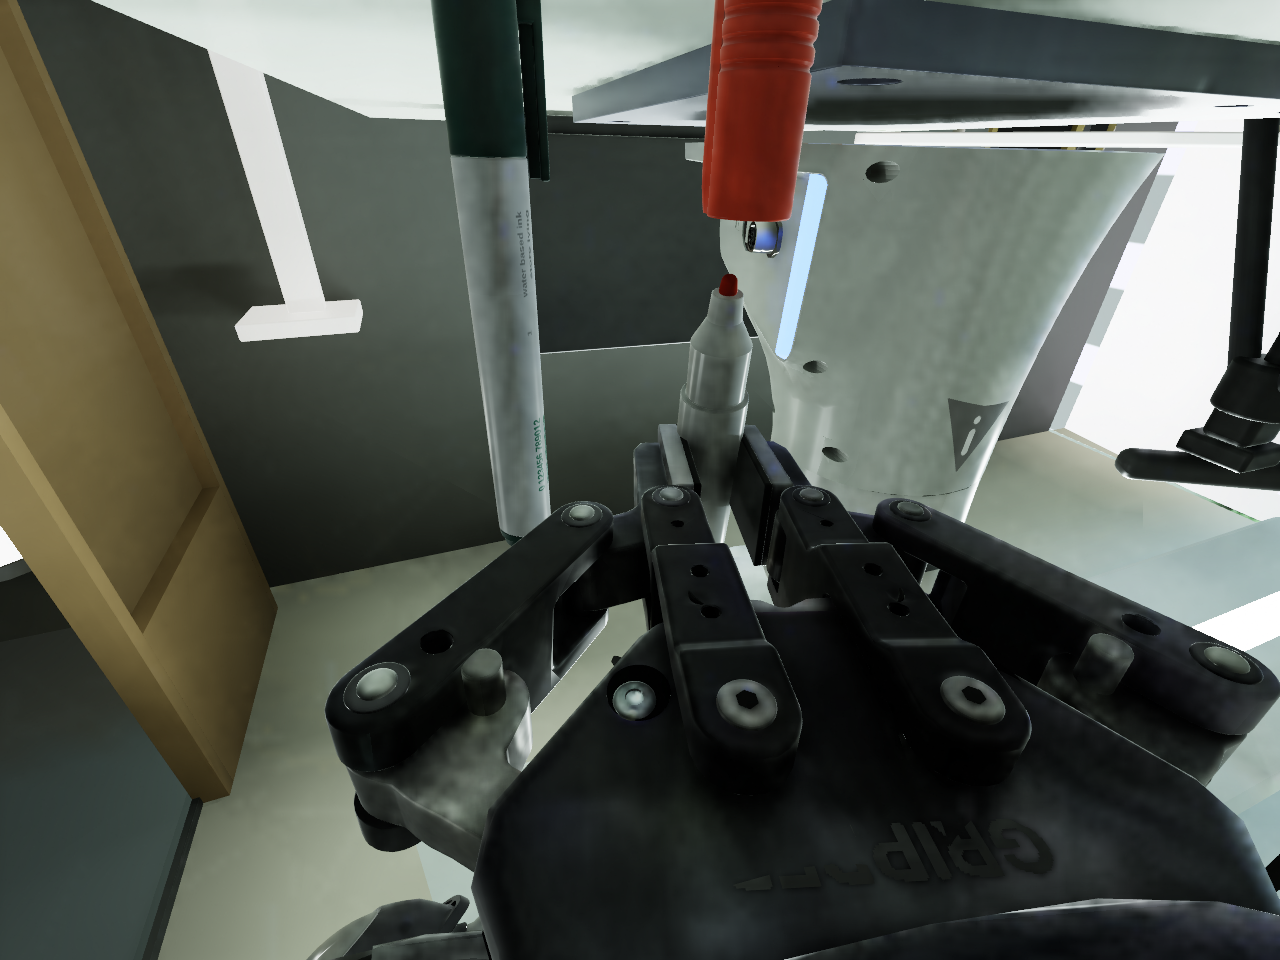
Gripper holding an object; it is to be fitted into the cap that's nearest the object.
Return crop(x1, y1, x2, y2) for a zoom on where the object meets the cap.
crop(640, 170, 890, 420)
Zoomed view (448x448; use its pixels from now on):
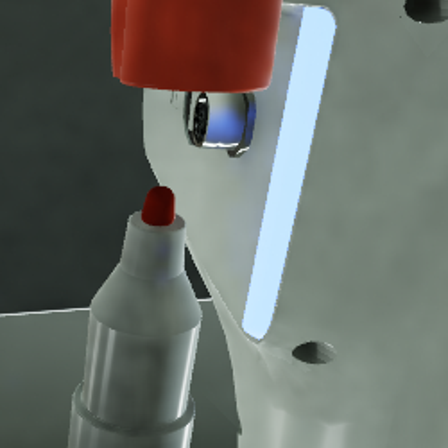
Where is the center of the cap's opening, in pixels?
x=193, y=83
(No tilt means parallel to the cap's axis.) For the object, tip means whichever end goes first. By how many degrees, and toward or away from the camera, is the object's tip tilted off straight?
11 degrees, toward the camera.
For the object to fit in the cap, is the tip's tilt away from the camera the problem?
No
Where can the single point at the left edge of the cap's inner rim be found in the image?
x=127, y=81
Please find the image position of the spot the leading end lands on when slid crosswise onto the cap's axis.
x=182, y=190
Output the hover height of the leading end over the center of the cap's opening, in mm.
11.6
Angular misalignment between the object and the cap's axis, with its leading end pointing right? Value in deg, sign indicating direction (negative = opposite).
3
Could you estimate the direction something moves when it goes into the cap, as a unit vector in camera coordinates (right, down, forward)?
[0.01, -0.86, -0.51]
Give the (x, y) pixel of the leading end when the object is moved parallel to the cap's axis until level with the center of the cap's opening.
x=171, y=81
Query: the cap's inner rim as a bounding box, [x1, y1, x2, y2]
[128, 76, 259, 90]
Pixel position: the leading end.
x=161, y=187
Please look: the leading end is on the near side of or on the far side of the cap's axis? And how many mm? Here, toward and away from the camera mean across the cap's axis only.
1.5 mm to the far side
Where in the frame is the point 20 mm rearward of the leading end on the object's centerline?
x=142, y=336
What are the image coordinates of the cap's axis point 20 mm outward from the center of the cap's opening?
x=175, y=262
